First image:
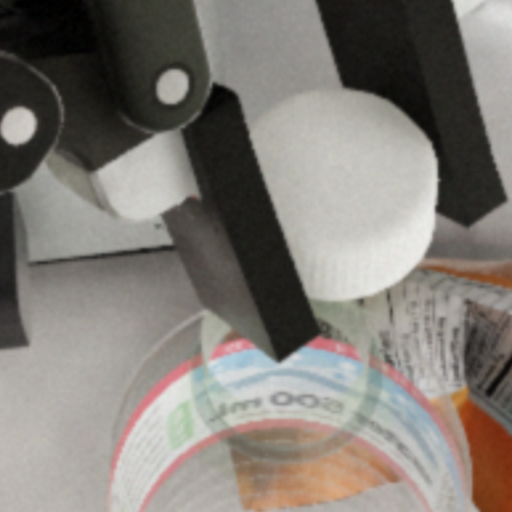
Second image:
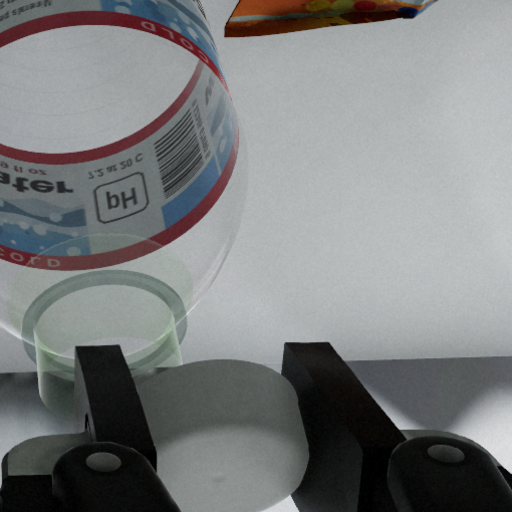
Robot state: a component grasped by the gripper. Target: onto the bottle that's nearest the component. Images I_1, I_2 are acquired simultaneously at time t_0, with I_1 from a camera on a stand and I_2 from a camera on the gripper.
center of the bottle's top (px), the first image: (285, 370)
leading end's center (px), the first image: (332, 213)
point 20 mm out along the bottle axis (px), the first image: (285, 302)
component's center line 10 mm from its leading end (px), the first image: (333, 171)
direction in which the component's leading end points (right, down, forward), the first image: [0.10, 0.51, 0.85]
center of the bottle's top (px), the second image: (104, 333)
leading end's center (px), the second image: (206, 416)
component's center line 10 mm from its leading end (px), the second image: (217, 471)
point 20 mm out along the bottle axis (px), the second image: (117, 429)
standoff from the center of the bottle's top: 22.4 mm
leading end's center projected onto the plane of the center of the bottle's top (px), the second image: (184, 307)
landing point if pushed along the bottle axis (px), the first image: (328, 295)
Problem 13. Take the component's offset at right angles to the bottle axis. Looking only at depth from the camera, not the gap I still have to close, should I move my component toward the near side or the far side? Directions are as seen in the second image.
Toward the far side.
